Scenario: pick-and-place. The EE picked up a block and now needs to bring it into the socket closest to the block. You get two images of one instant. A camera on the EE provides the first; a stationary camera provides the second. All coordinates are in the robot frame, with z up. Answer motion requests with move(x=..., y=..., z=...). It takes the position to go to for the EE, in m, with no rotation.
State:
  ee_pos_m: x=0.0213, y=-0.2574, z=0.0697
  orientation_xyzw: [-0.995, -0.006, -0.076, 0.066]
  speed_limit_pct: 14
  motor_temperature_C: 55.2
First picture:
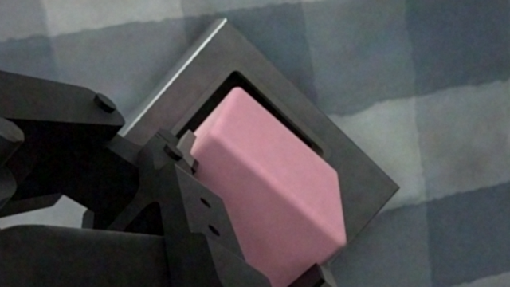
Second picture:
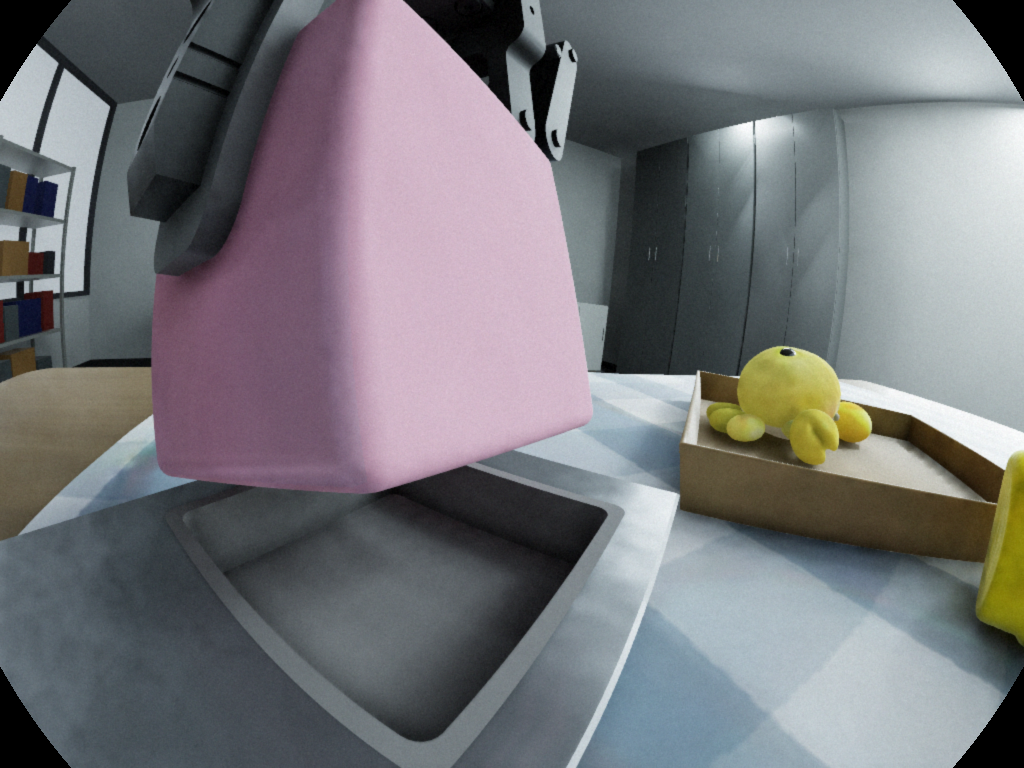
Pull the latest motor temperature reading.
55.2 C
